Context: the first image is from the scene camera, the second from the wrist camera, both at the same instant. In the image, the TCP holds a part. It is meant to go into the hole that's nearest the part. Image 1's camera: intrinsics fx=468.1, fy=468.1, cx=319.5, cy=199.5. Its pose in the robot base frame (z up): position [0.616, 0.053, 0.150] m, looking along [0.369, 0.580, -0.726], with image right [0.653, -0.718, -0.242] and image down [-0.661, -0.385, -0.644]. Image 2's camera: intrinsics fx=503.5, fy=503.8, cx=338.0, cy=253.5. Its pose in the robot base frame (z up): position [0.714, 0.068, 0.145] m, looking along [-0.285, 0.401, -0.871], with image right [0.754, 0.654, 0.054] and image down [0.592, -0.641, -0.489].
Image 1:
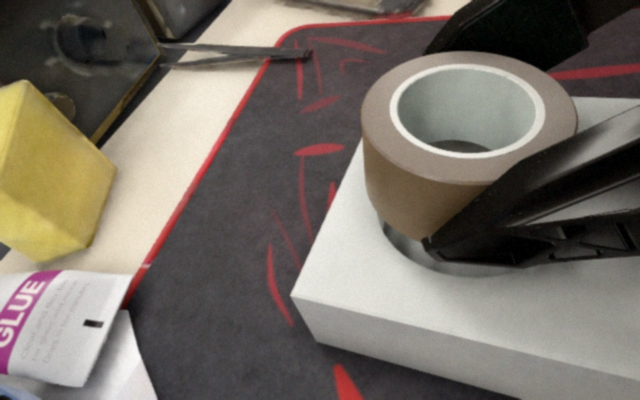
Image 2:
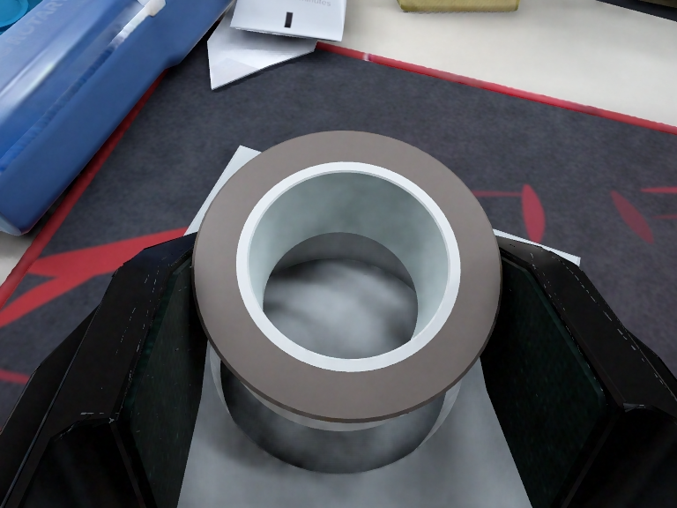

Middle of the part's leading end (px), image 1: (454, 178)
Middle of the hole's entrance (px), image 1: (469, 195)
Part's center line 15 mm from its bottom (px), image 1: (460, 137)
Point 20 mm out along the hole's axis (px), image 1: (468, 145)
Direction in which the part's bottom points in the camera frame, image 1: [0.12, 0.65, 0.75]
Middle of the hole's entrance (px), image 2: (338, 336)
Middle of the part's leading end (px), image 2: (341, 302)
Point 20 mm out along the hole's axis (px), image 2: (345, 297)
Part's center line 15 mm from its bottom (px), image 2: (345, 278)
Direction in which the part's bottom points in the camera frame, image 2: [-0.05, 0.37, 0.93]
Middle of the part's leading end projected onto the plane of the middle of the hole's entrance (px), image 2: (338, 318)
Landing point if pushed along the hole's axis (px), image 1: (455, 198)

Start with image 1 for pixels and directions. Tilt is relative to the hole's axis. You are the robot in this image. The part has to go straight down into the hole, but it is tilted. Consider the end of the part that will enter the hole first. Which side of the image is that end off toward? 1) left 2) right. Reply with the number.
1

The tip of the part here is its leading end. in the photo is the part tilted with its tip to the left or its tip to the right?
left

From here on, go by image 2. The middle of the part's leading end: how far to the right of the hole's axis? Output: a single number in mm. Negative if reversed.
-0.6
